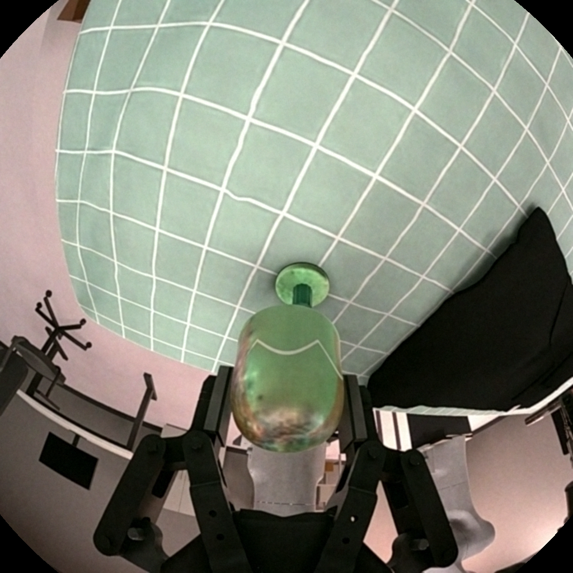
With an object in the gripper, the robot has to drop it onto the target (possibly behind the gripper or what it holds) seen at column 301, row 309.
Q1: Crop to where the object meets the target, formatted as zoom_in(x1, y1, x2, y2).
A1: zoom_in(200, 290, 370, 460)
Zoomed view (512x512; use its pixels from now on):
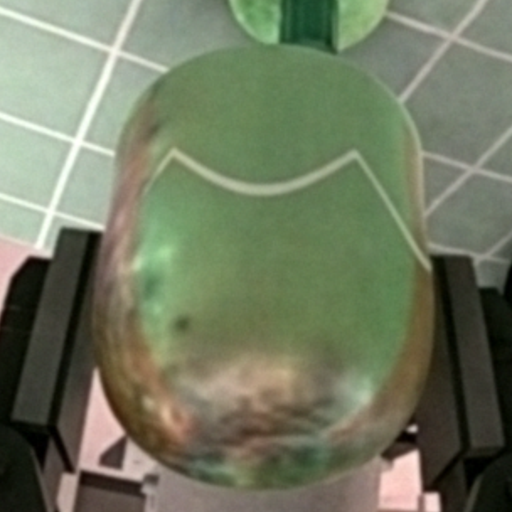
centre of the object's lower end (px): (267, 172)
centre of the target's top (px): (306, 60)
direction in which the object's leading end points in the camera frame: [0.02, -0.45, 0.89]
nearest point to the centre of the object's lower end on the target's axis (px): (303, 161)
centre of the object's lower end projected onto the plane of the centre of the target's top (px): (274, 72)

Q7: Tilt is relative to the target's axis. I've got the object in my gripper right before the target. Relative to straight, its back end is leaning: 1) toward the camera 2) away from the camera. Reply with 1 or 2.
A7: 1

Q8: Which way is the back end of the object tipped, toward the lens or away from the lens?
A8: Toward the lens

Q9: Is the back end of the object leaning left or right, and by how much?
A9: Right, 2°

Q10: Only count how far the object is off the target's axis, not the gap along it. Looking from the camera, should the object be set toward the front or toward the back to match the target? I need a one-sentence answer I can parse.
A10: It should be set toward the front.

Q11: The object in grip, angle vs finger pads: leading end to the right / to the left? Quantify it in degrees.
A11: 0°
